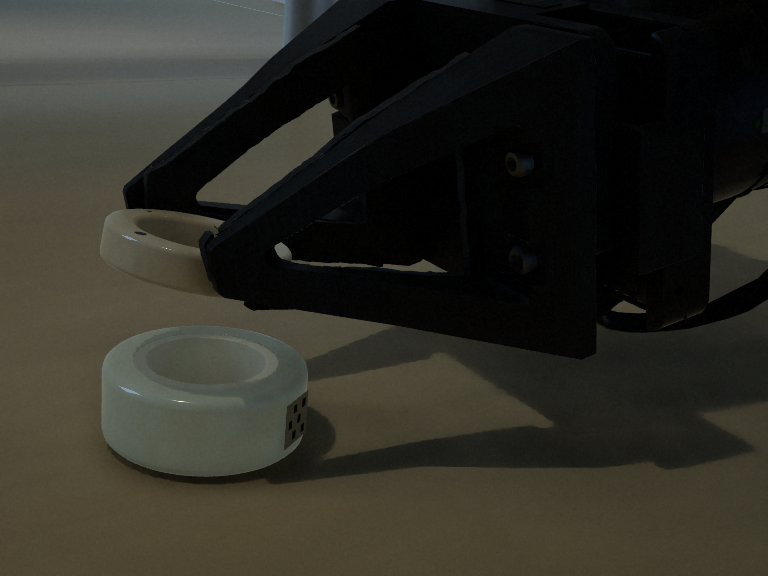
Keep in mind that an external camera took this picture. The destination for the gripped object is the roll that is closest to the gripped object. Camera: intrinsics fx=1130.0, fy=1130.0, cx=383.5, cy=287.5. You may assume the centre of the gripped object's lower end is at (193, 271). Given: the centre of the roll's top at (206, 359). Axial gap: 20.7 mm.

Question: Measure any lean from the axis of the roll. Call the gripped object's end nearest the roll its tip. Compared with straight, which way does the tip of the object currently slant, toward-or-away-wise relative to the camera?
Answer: Toward the camera
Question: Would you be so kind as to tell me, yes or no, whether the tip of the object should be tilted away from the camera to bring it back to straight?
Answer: Yes
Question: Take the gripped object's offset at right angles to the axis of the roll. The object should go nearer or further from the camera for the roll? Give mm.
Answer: Further, 2 mm.
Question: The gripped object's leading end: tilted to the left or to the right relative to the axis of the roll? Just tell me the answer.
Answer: Left
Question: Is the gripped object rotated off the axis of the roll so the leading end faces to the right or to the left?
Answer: Left
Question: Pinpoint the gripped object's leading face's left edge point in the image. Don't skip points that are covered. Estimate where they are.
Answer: (99, 253)
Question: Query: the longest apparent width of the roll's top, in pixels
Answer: 204 px
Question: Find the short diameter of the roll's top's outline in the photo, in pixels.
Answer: 79 px
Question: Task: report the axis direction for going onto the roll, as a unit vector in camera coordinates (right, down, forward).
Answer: [-0.09, 0.94, 0.32]
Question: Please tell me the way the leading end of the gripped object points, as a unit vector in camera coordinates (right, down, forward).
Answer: [-0.23, 0.95, 0.22]
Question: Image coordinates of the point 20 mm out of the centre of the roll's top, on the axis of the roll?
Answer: (210, 271)
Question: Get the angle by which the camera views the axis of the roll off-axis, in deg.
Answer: 67.1 degrees
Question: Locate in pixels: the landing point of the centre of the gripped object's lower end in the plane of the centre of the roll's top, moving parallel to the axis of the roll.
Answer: (190, 362)
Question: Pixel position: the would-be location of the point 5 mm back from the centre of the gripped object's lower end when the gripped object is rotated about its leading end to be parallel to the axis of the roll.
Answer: (194, 248)
